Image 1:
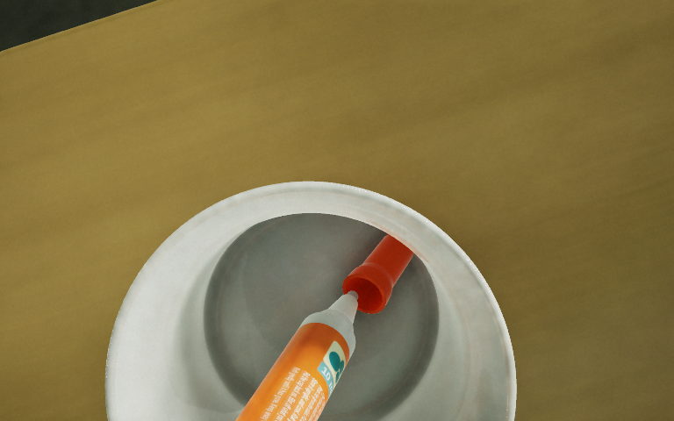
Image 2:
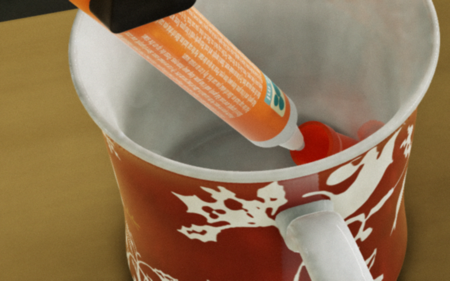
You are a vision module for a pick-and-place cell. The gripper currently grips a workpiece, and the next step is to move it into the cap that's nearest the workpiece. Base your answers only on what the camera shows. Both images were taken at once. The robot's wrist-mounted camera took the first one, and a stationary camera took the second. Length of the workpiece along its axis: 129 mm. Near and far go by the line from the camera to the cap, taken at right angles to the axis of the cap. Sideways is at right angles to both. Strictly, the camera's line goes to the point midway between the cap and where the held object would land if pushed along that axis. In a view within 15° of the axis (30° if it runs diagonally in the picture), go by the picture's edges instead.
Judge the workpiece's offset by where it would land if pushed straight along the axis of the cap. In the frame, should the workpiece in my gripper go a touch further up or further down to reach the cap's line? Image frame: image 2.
up
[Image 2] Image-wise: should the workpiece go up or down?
Up
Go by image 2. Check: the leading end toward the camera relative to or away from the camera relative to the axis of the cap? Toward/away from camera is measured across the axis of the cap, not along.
away
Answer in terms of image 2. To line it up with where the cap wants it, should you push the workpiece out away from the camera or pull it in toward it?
Pull in
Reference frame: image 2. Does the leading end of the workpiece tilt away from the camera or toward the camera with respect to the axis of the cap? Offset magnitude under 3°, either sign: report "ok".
away
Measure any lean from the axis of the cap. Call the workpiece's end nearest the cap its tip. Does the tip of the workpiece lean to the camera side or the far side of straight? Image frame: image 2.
It leans to the far side, by 6°.
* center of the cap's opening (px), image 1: (363,294)
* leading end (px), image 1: (353,294)
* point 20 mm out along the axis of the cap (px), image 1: (334,334)
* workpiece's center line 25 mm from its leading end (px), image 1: (327,337)
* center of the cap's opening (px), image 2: (310,145)
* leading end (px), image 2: (300,145)
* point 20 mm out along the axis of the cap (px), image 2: (277,135)
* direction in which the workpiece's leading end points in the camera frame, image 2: [0.42, 0.30, 0.86]
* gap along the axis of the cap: 0.13 cm
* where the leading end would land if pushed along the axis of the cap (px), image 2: (302,146)
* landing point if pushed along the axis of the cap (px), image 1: (355,292)
